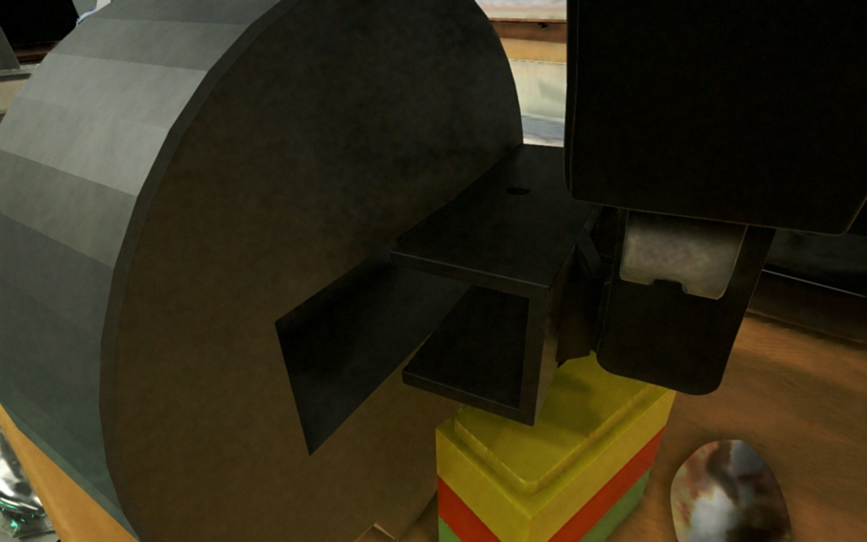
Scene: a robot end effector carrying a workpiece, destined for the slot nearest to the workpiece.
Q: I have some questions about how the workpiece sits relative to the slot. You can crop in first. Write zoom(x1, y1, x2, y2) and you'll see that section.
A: zoom(200, 0, 730, 530)
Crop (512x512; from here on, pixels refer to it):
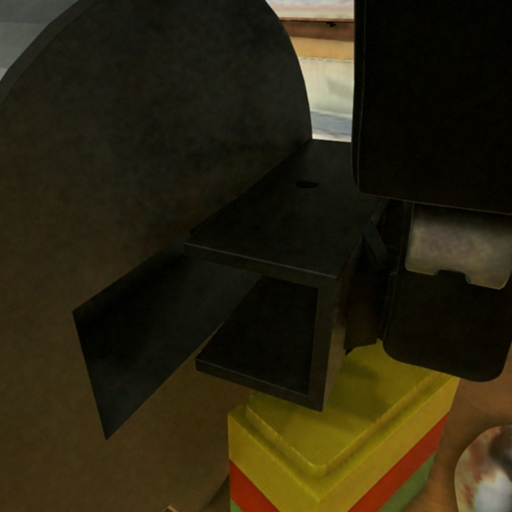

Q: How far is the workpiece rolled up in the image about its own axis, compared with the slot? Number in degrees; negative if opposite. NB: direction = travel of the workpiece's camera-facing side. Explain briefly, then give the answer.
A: Across its leading end, its midline runs from [257, 285] to [258, 175]
Matched to the slot, that would run from [257, 285] to [258, 175]
So it's rolled about 0°
Answer: 0

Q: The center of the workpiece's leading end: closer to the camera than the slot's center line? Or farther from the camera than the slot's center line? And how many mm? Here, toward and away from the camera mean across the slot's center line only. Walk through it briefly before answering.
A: Leading end at [258, 234], slot at [202, 285]
Gap along the axis ≈ 3.8 mm
Pushed straight in, it lands at [246, 231]
Its miss has a component of 25.5 px farther from the camera
Scale that way ≈ 1.75 px/mm
Offset = 25.5 / 1.75 = 14.6 mm
Answer: Farther, 14.6 mm

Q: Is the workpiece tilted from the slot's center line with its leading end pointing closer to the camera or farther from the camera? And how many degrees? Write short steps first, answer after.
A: Leading end at [258, 234]
30 mm back along its center line: [367, 257]
If it were straight, that would be at [364, 263]
The difference has a component of 2.2 px farther from the camera
At about 0.91 px/mm, that's 2.2 / 0.91 = 2.4 mm
Its tail end leans asin(2.4 / 30) = 5° that way, so its leading end points closer to the camera
Answer: Closer, 5°

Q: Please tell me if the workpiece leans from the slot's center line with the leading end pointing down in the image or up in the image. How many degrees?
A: Down, 3°

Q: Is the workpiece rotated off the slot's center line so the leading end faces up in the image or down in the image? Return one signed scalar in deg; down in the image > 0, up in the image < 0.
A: 3

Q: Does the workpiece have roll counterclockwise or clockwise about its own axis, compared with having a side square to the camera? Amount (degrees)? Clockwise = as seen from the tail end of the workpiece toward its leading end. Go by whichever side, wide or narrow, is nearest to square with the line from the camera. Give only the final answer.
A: Counterclockwise, 31°

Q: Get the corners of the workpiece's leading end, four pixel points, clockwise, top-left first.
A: [181, 242], [306, 134], [300, 230], [193, 370]
